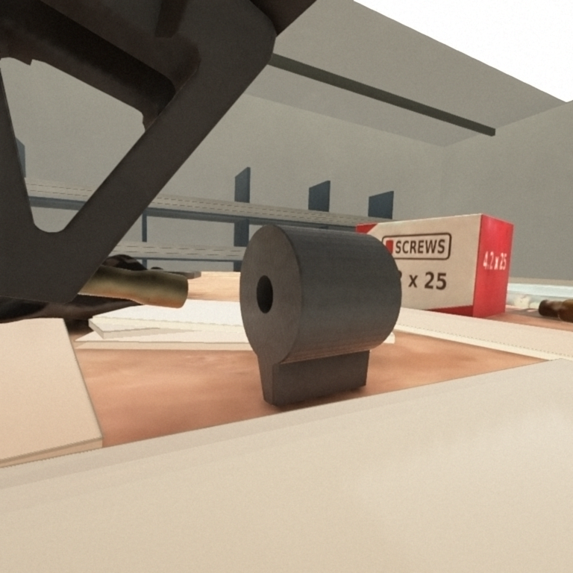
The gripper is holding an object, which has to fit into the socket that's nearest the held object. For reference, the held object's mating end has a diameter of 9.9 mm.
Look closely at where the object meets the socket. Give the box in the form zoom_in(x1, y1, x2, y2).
zoom_in(80, 190, 310, 420)
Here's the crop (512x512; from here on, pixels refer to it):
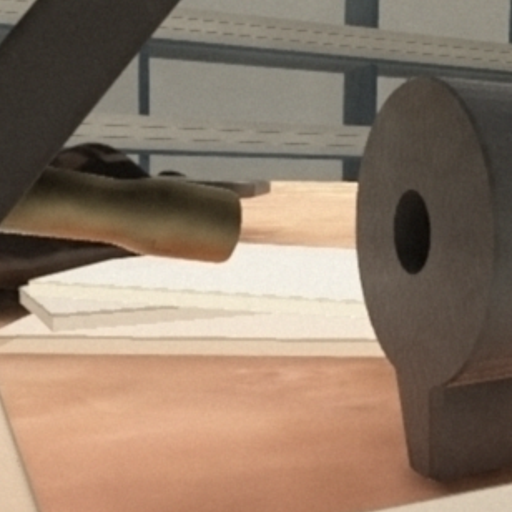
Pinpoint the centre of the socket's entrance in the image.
[411, 232]
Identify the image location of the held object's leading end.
[229, 227]
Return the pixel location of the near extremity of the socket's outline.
[431, 231]
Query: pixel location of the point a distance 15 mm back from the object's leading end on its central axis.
[108, 210]
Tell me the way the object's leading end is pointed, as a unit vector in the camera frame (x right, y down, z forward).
[0.77, 0.15, 0.62]
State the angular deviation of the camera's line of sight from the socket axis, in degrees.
64
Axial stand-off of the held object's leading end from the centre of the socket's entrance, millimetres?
24.0 mm
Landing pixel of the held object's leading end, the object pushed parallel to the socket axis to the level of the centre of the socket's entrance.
[393, 224]
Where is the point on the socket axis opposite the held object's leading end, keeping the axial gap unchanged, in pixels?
[240, 237]
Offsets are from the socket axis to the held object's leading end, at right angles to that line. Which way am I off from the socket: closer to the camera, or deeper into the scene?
Deeper into the scene.
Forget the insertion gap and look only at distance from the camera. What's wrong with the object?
Too far from the camera.
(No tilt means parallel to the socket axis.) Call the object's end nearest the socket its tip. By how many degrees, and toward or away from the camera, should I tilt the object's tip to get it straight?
9 degrees, toward the camera.
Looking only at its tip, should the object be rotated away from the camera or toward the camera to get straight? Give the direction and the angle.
Toward the camera, 9°
